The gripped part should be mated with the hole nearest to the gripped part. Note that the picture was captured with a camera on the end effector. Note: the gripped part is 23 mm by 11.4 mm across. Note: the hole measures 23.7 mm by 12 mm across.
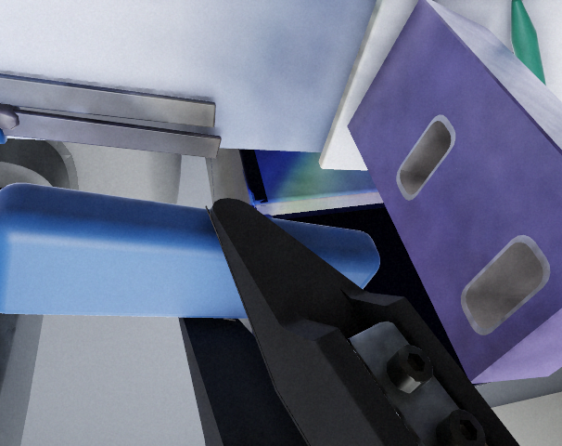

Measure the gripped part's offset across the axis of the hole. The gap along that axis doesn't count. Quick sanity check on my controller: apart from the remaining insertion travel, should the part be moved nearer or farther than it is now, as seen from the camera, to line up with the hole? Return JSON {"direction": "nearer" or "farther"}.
{"direction": "nearer"}
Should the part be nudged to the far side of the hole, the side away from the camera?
No
